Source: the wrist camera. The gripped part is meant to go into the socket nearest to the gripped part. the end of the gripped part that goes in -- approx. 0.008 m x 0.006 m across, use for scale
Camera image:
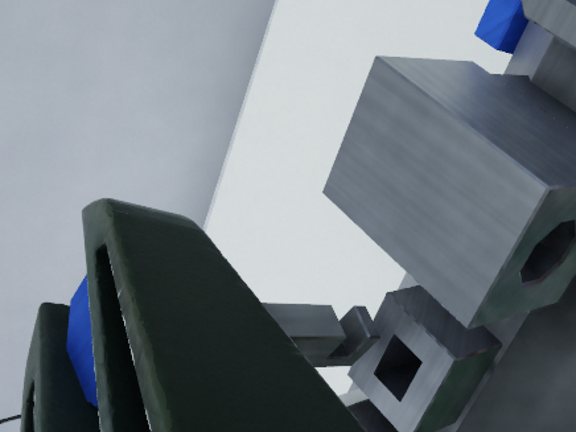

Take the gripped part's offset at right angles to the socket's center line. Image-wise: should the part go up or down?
Down
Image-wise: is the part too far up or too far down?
Too far up
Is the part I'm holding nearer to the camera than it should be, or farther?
It's farther than it should be.
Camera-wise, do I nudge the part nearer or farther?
nearer
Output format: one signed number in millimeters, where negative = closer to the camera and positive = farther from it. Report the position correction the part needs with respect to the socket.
-0.8
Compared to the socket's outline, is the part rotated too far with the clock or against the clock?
with
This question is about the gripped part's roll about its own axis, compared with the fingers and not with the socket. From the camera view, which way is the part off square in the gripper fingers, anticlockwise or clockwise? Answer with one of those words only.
clockwise
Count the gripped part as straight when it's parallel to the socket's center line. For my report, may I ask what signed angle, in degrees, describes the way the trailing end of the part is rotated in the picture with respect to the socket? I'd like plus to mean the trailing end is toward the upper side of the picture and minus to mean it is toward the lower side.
+11°
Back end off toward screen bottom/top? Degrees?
Toward screen top, 11°
